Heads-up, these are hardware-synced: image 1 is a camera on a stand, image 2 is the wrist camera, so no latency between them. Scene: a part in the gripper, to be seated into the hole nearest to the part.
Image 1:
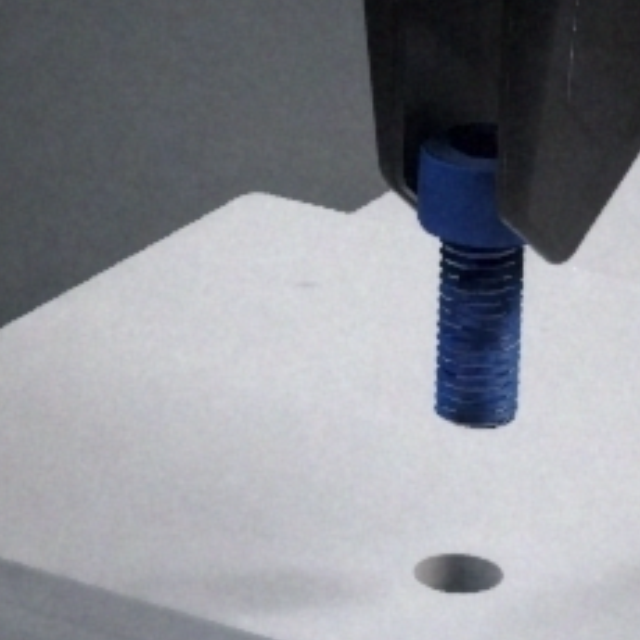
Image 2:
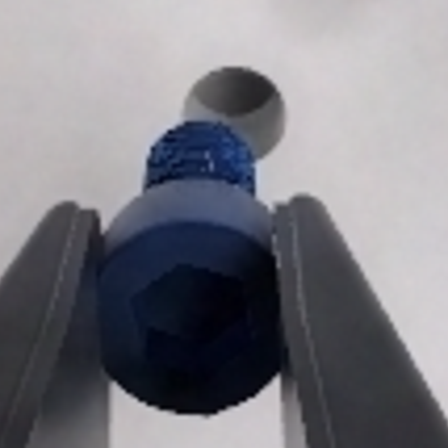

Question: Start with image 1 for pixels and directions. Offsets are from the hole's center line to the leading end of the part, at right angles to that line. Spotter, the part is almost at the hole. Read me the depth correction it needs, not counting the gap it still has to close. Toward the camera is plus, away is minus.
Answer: -3.4 mm

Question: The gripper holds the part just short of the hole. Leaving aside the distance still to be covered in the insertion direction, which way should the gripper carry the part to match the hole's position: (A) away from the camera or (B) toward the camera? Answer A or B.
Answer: A

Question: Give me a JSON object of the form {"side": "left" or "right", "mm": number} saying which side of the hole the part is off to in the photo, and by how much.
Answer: {"side": "right", "mm": 0.9}
